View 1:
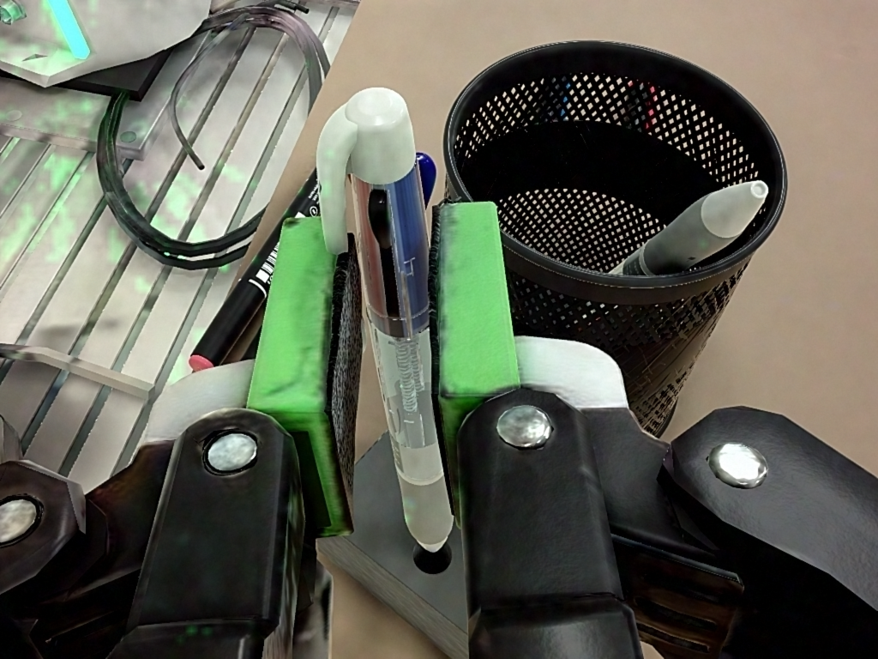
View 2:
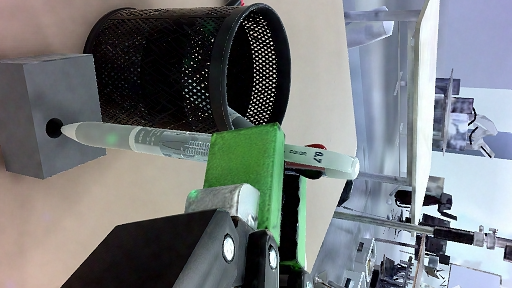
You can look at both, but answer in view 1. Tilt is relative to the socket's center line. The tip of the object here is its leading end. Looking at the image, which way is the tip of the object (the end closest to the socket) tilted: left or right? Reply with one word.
right
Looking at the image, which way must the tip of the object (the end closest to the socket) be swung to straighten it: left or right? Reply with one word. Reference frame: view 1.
left
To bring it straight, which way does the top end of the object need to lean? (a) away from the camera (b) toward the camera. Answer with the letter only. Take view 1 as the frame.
a
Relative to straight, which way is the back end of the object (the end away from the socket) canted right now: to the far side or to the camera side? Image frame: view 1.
Camera side
